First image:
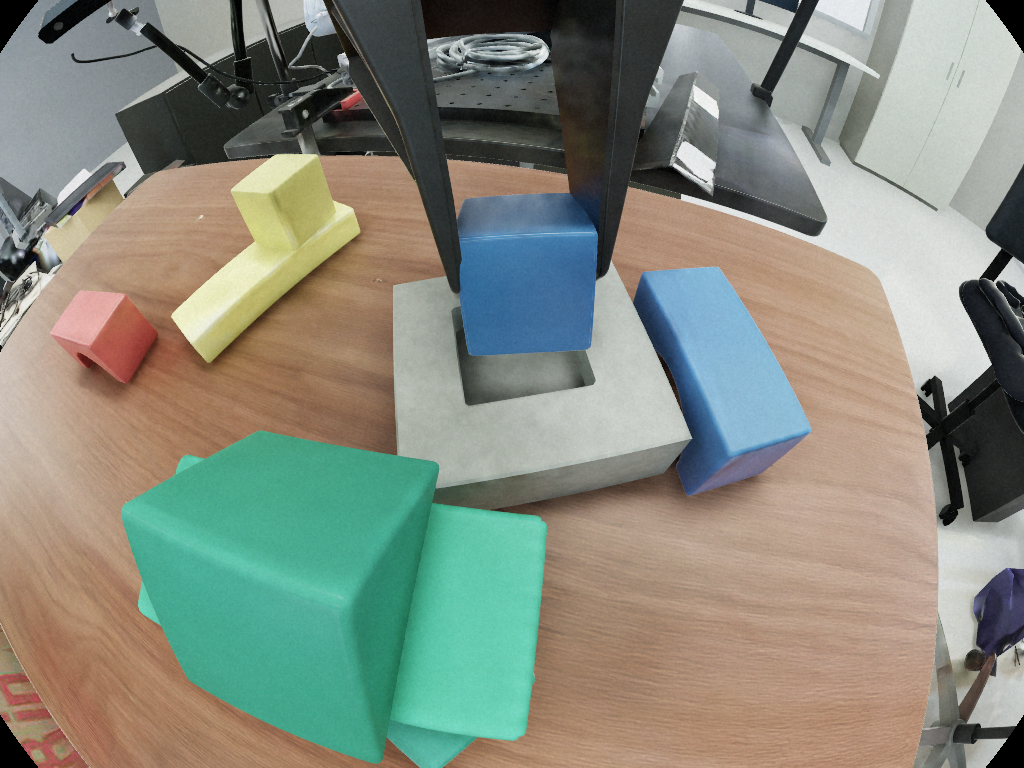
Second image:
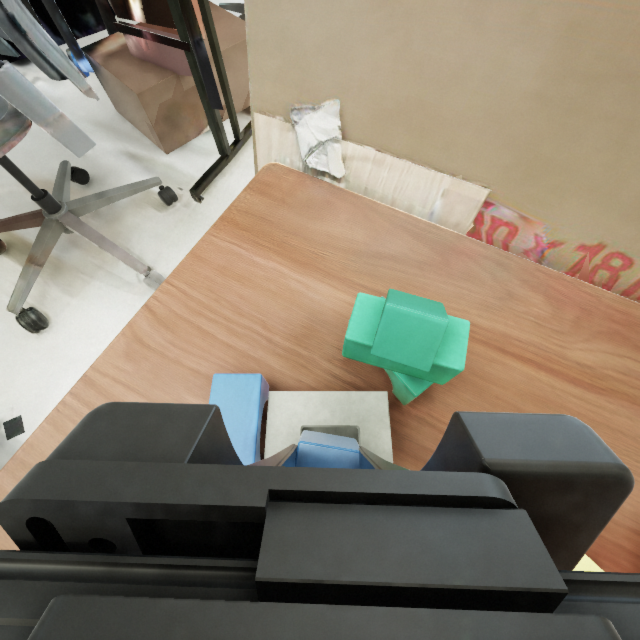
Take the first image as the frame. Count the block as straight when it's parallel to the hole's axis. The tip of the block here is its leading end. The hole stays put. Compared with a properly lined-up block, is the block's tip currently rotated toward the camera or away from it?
The tip is rotated 15° toward the camera.
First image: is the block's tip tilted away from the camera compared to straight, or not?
no
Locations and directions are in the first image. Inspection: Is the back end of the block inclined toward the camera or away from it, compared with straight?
The back end is inclined 15° away from the camera.
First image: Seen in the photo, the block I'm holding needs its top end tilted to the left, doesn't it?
No
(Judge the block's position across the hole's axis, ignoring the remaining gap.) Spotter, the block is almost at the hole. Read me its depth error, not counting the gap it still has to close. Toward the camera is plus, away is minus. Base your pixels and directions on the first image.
-3.0 mm
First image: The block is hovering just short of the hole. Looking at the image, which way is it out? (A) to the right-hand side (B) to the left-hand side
A
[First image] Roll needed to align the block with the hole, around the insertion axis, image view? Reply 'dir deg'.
ccw 9
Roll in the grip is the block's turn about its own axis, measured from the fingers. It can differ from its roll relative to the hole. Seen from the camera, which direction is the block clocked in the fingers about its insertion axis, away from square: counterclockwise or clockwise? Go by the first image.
clockwise
